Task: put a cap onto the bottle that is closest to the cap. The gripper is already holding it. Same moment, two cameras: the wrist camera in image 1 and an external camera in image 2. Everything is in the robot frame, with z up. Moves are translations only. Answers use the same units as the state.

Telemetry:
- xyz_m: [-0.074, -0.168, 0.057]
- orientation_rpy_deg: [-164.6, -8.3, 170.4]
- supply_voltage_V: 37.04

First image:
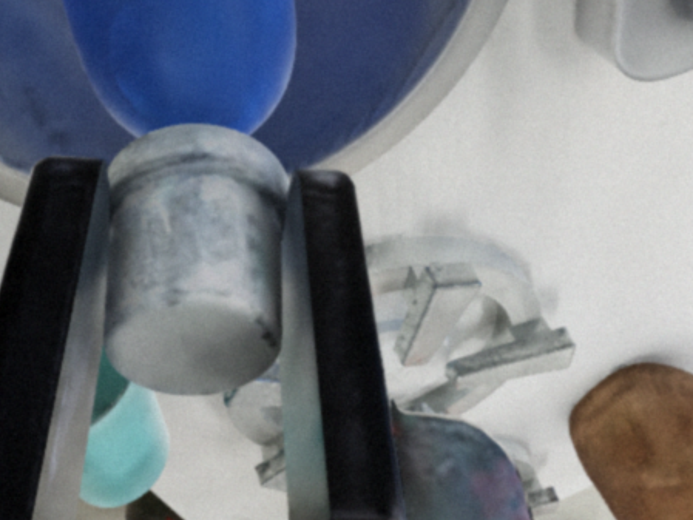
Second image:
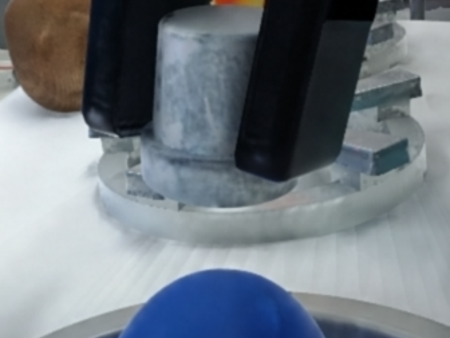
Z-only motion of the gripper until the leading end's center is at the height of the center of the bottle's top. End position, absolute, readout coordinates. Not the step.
[-0.074, -0.168, 0.036]
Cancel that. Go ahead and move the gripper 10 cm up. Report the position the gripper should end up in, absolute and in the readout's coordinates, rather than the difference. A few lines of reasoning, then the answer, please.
Now at [-0.074, -0.168, 0.057]
Move by [0.000, 0.000, 0.100]
x: -0.074 + 0.000 = -0.074
y: -0.168 + 0.000 = -0.168
z: 0.057 + 0.100 = 0.157
So: [-0.074, -0.168, 0.157]
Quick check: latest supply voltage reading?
37.04 V
